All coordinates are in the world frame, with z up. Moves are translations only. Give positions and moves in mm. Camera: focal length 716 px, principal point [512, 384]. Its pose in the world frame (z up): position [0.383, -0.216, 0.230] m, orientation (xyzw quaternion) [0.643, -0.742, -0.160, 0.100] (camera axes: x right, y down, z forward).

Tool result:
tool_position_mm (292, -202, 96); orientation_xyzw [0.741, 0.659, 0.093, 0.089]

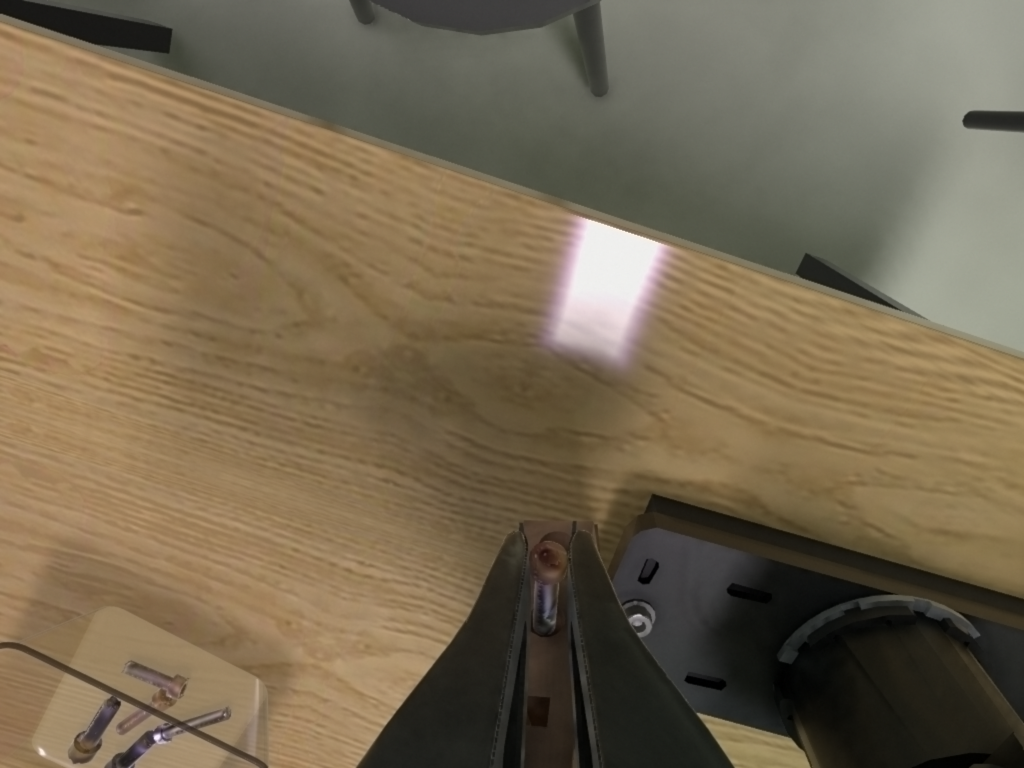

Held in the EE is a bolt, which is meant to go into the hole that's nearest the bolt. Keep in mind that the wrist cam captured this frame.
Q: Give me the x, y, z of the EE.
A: (292, -202, 96)
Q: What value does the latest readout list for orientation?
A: [0.741, 0.659, 0.093, 0.089]
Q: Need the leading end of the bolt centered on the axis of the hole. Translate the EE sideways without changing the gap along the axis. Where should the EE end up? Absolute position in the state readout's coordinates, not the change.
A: (293, -202, 93)
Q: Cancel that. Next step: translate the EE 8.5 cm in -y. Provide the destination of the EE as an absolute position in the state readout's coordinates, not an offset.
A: (292, -287, 96)
